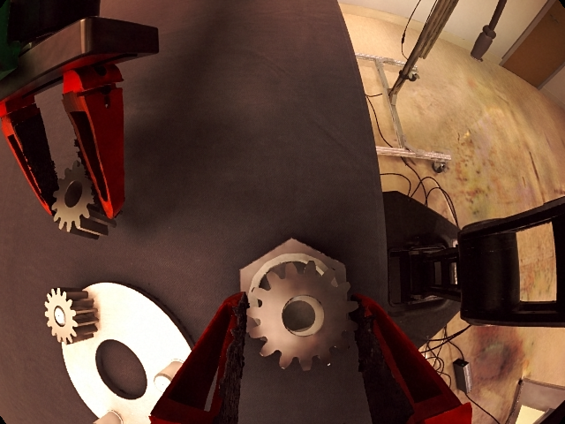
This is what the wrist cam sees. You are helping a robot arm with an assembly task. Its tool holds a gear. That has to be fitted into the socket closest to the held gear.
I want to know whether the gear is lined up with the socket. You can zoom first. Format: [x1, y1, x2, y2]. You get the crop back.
[200, 210, 400, 410]
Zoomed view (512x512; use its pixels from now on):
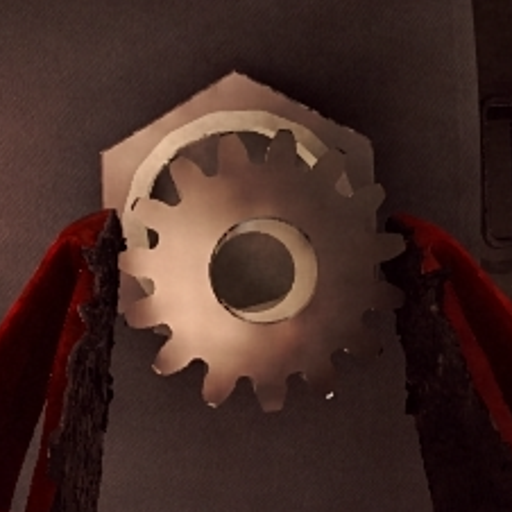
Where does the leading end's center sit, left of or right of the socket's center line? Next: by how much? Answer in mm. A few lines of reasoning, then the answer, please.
Leading end at [253, 272], socket at [242, 226]
Gap along the axis ≈ 20.0 mm
Pushed straight in, it lands at [244, 256]
Its miss has a component of 2.5 px right
Scale that way ≈ 4.71 px/mm
Offset = 2.5 / 4.71 = 0.5 mm
Final answer: Right, 0.5 mm
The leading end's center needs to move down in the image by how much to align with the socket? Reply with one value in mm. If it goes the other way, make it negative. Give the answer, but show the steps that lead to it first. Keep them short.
Leading end at [253, 272], socket at [242, 226]
Gap along the axis ≈ 20.0 mm
Pushed straight in, it lands at [244, 256]
Its miss has a component of 29.2 px down in the image
Scale that way ≈ 4.57 px/mm
Offset = 29.2 / 4.57 = 6.4 mm
Final answer: -6.4
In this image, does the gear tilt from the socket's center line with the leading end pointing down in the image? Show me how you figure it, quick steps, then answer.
Leading end at [253, 272]
20 mm back along its center line: [262, 270]
If it were straight, that would be at [265, 294]
The difference has a component of 23.7 px up in the image
At about 6.39 px/mm, that's 23.7 / 6.39 = 3.7 mm
Its tail end leans asin(3.7 / 20) = 11° that way, so its leading end points down in the image
Final answer: Yes
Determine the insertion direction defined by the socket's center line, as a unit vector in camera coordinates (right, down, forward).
[-0.02, 0.25, 0.97]
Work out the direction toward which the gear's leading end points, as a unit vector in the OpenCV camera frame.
[0.00, 0.43, 0.90]
